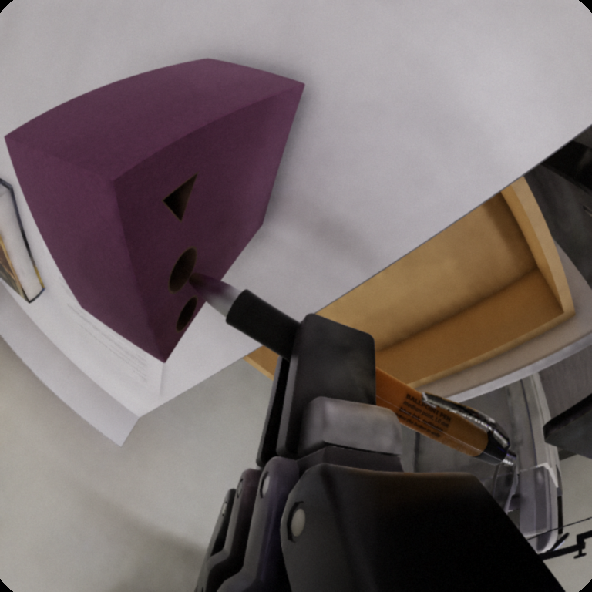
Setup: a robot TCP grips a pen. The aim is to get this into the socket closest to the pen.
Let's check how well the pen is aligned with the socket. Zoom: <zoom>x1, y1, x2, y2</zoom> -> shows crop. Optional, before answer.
<zoom>130, 140, 340, 350</zoom>
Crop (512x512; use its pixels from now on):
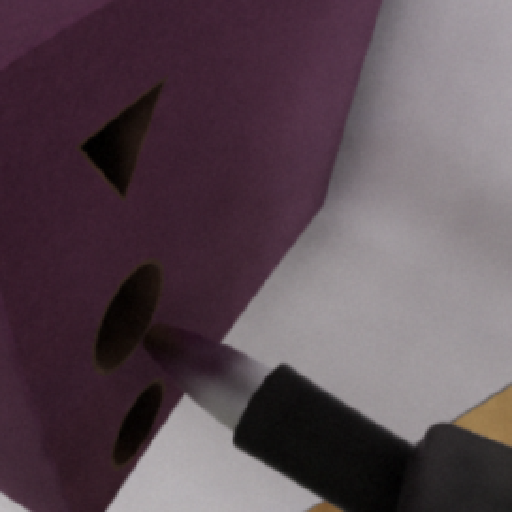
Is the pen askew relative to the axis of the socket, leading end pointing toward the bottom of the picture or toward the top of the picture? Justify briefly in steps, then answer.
Leading end at (150, 334)
30 mm back along its center line: (350, 461)
If it were straight, that would be at (361, 441)
The difference has a component of 22.4 px toward the bottom of the picture
At about 8.29 px/mm, that's 22.4 / 8.29 = 2.7 mm
Its tail end leans asin(2.7 / 30) = 5° that way, so its leading end points toward the top of the picture
Answer: Up
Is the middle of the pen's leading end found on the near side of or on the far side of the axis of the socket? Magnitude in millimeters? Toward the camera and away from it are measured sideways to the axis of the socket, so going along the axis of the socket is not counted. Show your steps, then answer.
Leading end at (150, 334), socket at (129, 317)
Gap along the axis ≈ 1.7 mm
Pushed straight in, it lands at (139, 328)
Its miss has a component of 14.0 px to the far side
Scale that way ≈ 2.88 px/mm
Offset = 14.0 / 2.88 = 4.9 mm
Answer: Far side, 4.9 mm
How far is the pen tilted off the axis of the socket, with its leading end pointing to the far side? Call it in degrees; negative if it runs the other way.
3
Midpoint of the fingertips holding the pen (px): (476, 503)
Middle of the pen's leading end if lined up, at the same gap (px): (141, 323)
